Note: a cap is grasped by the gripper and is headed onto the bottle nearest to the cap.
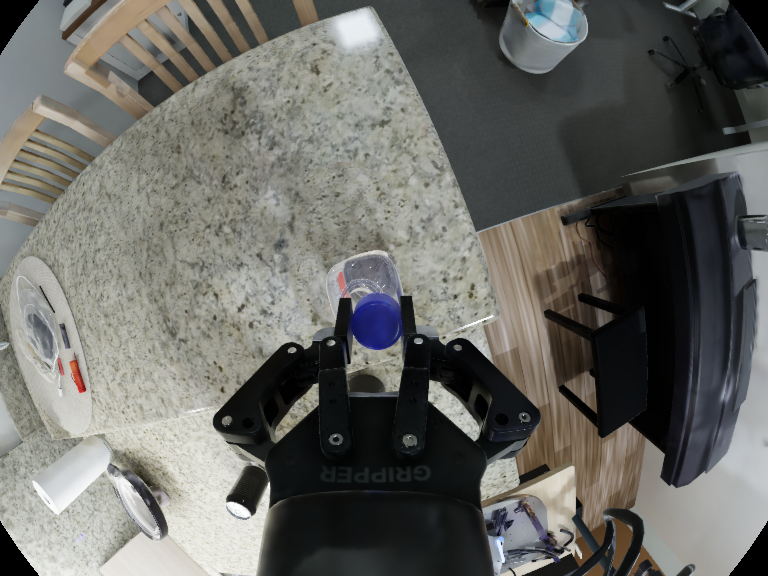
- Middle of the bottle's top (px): (360, 306)
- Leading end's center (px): (377, 315)
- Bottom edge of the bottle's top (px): (360, 325)
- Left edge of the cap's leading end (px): (353, 315)
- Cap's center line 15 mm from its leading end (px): (377, 322)
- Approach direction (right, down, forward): [0.00, -0.15, 0.99]
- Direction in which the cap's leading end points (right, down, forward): [0.00, -0.20, 0.98]
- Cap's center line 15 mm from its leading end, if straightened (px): (377, 321)
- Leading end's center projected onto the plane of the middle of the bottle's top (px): (378, 312)
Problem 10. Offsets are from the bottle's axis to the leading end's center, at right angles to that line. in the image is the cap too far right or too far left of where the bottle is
too far right
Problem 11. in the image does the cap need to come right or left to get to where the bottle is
left
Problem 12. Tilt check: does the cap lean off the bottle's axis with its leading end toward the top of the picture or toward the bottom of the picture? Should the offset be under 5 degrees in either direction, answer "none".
none
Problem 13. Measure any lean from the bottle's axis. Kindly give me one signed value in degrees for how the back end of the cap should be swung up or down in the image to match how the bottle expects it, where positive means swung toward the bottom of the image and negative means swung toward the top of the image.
-3°
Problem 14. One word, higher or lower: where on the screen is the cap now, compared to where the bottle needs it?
lower
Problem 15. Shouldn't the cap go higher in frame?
Yes
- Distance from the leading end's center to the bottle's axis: 12 mm
